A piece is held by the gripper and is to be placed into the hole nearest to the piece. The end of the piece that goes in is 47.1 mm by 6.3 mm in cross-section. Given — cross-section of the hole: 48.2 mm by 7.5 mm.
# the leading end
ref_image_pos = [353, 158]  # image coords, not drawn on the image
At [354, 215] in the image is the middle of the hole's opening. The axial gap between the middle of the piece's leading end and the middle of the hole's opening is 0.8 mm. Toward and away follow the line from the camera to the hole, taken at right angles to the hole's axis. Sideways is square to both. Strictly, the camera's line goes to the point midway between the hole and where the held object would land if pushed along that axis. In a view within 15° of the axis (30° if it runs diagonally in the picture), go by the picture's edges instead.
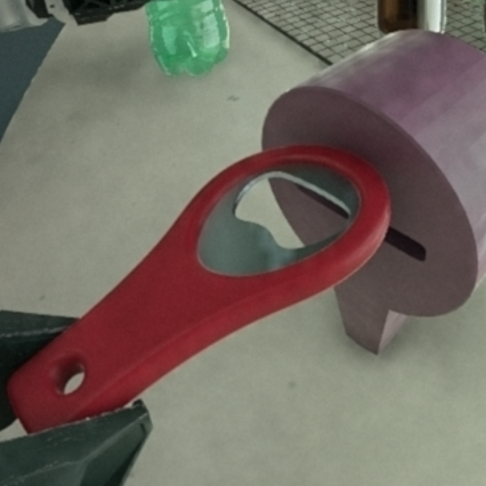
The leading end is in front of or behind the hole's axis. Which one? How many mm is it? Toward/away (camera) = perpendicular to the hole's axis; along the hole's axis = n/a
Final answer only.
in front, 18 mm
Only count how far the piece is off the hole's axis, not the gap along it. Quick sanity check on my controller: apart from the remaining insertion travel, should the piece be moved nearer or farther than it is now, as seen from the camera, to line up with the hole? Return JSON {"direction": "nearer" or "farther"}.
{"direction": "farther"}
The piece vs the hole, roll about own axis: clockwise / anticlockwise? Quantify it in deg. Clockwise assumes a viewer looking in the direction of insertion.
anticlockwise, 6°
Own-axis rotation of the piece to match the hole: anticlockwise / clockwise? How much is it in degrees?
clockwise, 6°
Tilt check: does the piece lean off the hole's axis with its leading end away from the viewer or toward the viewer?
toward
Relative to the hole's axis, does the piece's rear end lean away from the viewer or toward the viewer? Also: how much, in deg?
away, 2°
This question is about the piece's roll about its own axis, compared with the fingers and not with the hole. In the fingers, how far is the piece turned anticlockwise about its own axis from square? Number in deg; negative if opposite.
+6
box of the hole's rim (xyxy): [294, 172, 426, 261]
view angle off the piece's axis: 56°
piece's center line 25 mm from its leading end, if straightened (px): [282, 213]
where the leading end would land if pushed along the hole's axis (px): [355, 157]
